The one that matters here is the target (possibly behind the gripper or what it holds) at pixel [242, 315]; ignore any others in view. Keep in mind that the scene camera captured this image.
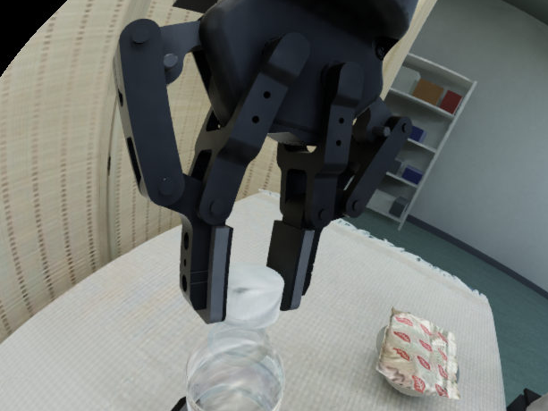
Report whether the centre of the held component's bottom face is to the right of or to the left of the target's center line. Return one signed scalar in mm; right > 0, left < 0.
0.7

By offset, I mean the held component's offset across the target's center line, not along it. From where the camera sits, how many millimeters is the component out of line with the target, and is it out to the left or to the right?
0.7 mm, to the right

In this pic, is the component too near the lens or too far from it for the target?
Too near

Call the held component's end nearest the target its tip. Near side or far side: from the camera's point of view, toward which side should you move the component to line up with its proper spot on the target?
Far side

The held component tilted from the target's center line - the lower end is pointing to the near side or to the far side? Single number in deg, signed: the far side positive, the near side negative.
-10

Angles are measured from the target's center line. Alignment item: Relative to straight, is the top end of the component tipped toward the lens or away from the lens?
The top end is tipped 10° away from the lens.

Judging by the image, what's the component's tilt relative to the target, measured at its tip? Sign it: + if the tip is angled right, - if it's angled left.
2°

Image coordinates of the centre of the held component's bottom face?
[244, 309]

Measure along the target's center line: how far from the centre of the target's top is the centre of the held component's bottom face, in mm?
5.2 mm

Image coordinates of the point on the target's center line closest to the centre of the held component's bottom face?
[243, 306]

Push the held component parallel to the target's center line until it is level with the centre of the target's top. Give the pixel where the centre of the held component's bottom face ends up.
[243, 318]
